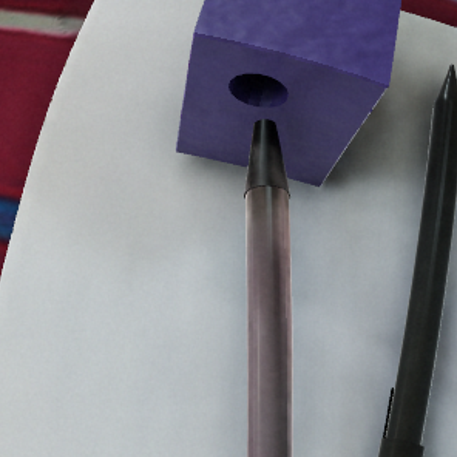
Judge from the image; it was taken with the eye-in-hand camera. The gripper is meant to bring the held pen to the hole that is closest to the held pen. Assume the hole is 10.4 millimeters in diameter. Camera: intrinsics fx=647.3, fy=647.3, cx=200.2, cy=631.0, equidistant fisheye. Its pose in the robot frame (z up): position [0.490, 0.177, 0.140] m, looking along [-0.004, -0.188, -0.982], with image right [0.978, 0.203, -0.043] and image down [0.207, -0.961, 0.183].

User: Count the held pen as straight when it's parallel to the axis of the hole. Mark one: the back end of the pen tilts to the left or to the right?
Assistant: right
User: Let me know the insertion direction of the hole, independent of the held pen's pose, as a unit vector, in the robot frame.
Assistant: [0.00, 1.00, 0.00]
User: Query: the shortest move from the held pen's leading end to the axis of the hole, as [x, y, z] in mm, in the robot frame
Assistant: [-1.9, 0.0, 5.4]
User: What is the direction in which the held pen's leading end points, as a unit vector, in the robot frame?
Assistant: [-0.20, 0.98, -0.03]
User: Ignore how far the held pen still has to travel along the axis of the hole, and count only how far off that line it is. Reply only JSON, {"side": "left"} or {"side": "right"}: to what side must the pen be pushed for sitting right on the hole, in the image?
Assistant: {"side": "left"}
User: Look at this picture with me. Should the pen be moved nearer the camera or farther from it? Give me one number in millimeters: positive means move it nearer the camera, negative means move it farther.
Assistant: +5 mm
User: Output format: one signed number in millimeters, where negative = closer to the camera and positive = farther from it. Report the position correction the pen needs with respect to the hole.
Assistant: -5
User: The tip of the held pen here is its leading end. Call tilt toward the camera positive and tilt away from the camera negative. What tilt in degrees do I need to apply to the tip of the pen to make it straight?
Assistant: +2.5°
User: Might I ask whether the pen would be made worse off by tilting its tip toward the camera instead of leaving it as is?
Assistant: No
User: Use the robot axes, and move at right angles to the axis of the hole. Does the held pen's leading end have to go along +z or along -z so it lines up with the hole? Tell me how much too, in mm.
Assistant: 5 mm +z
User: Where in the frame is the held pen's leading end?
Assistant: (264, 121)
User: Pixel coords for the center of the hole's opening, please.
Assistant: (258, 90)
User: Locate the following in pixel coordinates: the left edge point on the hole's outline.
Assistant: (228, 84)
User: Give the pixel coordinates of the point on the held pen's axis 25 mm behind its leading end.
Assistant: (268, 235)
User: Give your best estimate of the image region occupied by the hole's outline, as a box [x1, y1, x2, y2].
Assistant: [228, 73, 288, 107]
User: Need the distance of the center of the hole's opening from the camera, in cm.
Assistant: 12.6 cm
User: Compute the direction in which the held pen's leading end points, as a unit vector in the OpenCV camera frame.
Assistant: [0.01, -0.99, -0.16]
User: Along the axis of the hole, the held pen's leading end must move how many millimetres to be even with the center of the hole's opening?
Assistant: 3 mm
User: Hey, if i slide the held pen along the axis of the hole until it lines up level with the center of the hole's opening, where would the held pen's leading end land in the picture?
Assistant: (267, 108)
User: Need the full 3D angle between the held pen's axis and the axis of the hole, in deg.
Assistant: 11.5
